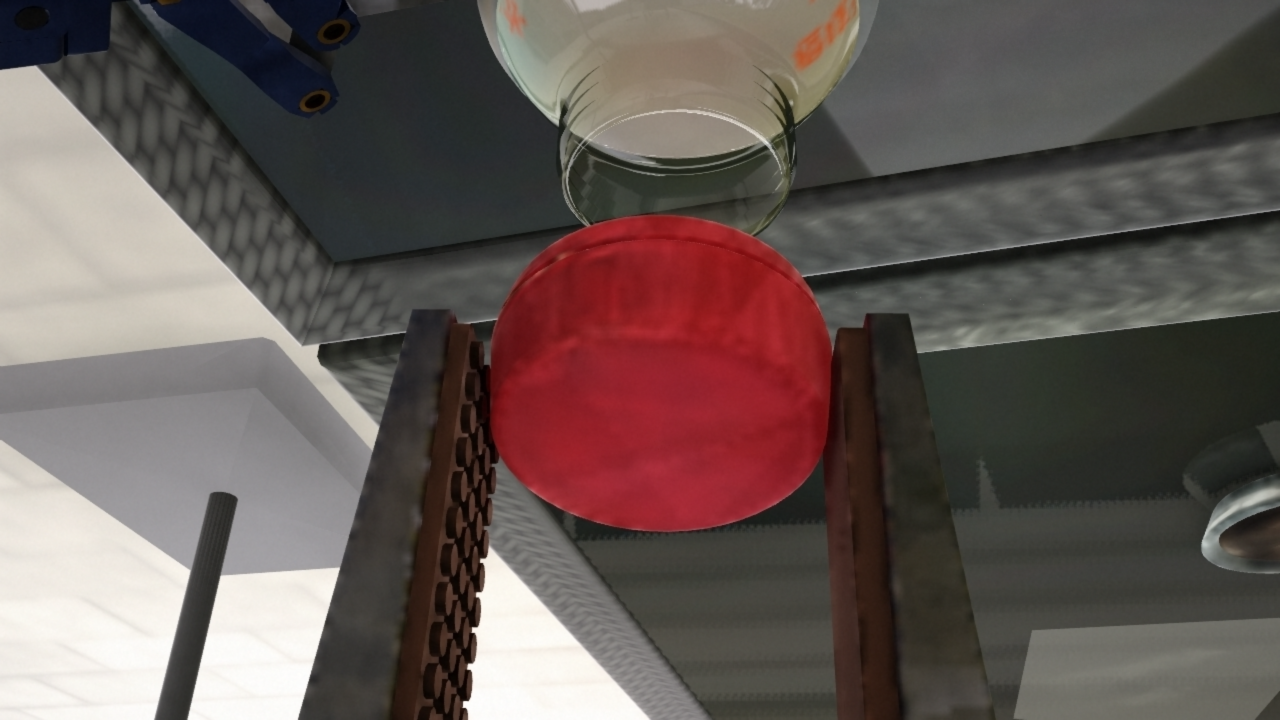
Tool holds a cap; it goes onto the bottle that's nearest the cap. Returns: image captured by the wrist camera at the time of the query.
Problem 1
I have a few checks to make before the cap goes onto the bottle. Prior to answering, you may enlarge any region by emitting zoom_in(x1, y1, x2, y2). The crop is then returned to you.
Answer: zoom_in(440, 40, 950, 550)
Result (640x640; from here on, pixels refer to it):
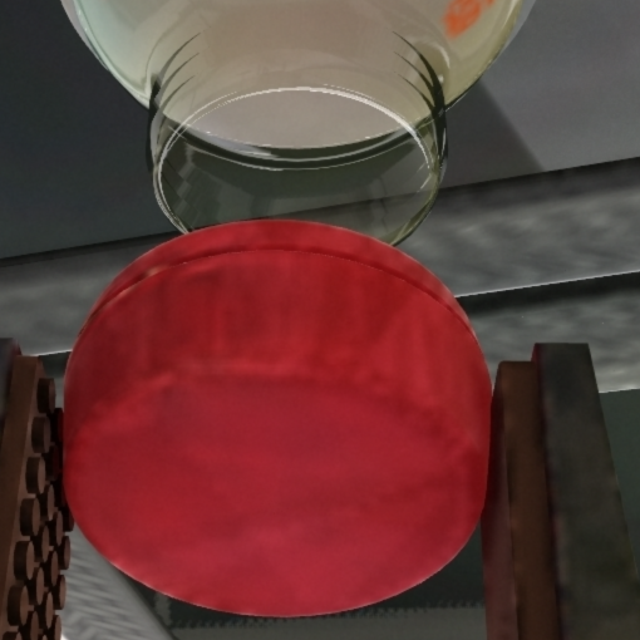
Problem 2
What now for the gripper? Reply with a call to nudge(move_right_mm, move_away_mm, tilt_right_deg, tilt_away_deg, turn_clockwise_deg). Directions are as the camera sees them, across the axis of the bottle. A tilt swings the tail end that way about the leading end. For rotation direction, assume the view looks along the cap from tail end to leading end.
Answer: nudge(1.6, -0.2, 1, 9, 0)
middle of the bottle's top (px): (296, 185)
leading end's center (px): (278, 358)
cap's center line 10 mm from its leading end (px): (275, 438)
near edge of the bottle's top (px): (297, 80)
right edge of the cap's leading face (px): (475, 363)
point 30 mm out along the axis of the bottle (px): (295, 434)
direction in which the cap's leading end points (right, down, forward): [0.04, -0.75, 0.66]
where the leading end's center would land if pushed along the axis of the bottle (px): (280, 186)
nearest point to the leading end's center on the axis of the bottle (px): (295, 357)
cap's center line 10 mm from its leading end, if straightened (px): (277, 449)
